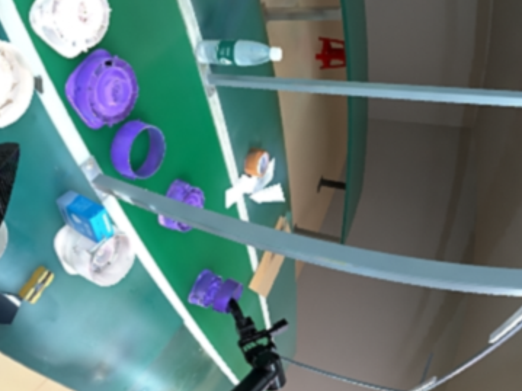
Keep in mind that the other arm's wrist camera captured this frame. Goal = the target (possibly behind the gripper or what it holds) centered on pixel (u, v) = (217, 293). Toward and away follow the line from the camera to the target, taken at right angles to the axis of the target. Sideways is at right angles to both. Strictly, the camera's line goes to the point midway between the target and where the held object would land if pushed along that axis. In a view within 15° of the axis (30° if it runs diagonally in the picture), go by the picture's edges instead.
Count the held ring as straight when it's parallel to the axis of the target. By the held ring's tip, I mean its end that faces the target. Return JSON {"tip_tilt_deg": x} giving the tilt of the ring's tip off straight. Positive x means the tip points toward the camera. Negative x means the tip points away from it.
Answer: {"tip_tilt_deg": 3.8}

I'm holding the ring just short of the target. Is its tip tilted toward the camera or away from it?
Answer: Toward the camera.
